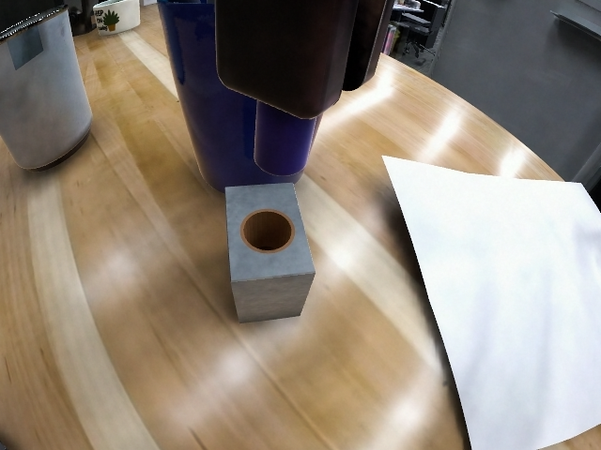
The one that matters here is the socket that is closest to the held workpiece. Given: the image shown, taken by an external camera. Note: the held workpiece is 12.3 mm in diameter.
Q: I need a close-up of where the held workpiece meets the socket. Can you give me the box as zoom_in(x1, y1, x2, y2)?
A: zoom_in(170, 50, 400, 280)
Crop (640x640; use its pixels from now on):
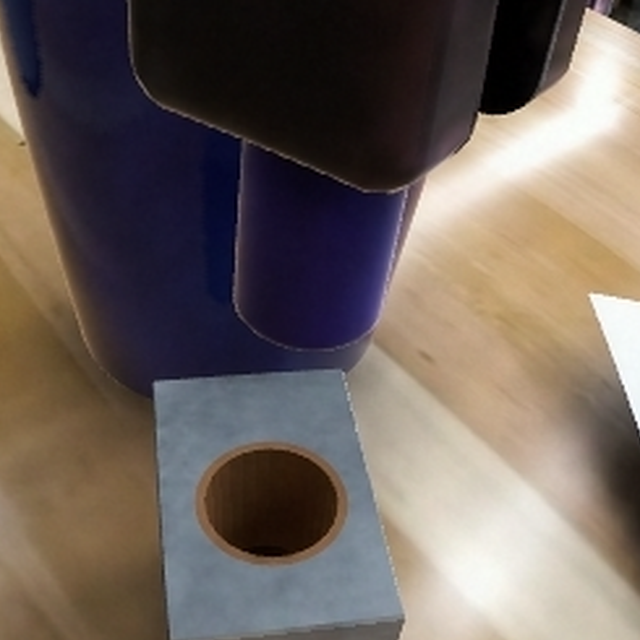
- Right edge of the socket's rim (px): (338, 504)
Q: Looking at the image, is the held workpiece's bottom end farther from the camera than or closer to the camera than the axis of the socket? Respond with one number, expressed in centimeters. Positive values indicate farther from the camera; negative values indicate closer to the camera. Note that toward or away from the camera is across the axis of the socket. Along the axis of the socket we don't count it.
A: 0.0
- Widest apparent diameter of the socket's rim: 134 px
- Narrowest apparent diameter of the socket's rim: 108 px
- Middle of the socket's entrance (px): (271, 500)
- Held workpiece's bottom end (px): (307, 304)
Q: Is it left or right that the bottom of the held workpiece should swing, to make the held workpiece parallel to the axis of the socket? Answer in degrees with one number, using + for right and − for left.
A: 1.4
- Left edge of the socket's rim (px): (204, 495)
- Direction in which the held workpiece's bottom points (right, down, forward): [-0.15, 0.60, 0.78]
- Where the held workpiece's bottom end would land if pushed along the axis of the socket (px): (289, 503)
